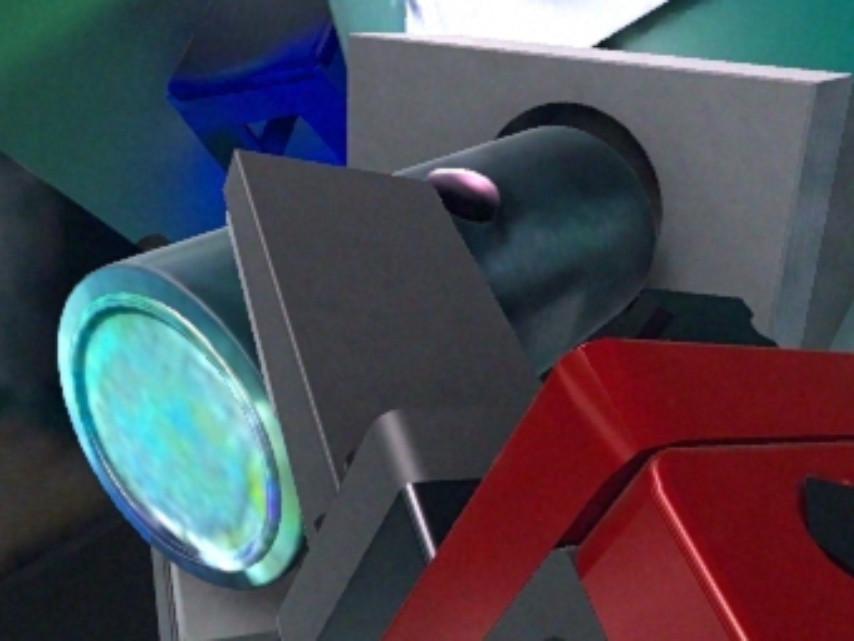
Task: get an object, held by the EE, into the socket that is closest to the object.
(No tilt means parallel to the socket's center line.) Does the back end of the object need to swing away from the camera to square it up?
No

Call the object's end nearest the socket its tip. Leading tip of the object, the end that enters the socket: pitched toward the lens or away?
Toward the lens

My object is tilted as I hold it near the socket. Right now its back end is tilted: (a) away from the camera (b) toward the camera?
a

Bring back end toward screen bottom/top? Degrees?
Toward screen top, 3°

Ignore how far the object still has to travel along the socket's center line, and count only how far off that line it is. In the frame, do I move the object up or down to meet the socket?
up

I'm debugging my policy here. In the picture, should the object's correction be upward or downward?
Upward

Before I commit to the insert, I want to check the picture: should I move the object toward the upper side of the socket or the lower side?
Move it toward the upper side in the picture.
